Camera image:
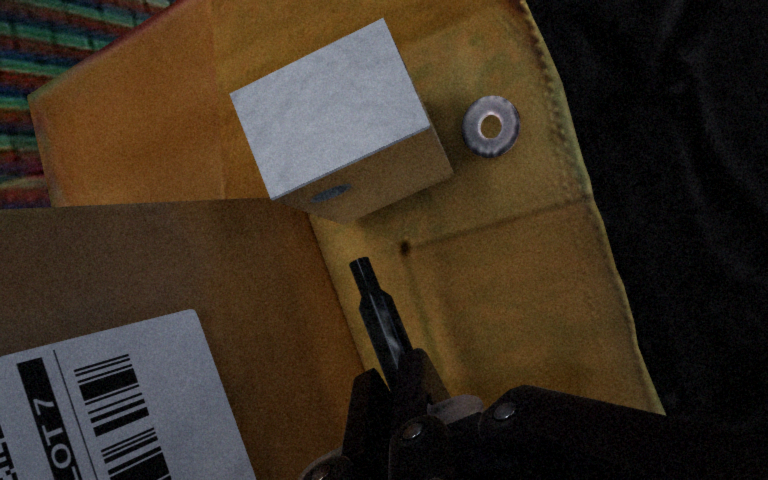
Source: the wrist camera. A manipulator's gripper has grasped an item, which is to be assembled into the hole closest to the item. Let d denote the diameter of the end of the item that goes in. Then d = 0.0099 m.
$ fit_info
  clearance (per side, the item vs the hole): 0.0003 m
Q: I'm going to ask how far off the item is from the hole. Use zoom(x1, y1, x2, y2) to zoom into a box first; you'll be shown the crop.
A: zoom(210, 130, 490, 410)
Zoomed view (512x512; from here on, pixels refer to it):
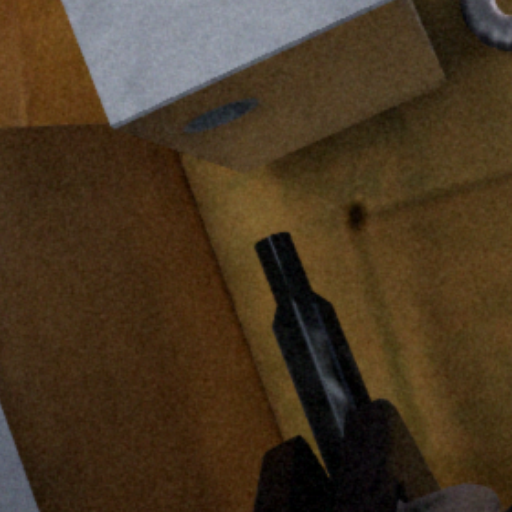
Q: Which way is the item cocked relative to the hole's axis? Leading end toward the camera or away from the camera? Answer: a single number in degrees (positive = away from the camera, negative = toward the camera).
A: 10
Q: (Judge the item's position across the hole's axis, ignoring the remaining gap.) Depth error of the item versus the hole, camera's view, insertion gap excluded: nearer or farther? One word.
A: nearer
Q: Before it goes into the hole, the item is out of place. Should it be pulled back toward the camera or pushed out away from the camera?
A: Pushed out
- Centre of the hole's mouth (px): [221, 115]
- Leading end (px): [272, 240]
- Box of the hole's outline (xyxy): [191, 101, 251, 129]
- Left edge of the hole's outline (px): [191, 127]
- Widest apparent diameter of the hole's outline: 65 px
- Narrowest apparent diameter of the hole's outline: 15 px
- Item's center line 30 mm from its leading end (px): [343, 420]
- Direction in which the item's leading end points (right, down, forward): [-0.36, -0.88, 0.30]
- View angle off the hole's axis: 77°
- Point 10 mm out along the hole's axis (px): [243, 170]
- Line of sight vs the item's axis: 74°
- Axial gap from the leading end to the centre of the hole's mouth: 23.3 mm
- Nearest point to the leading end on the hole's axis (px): [274, 245]
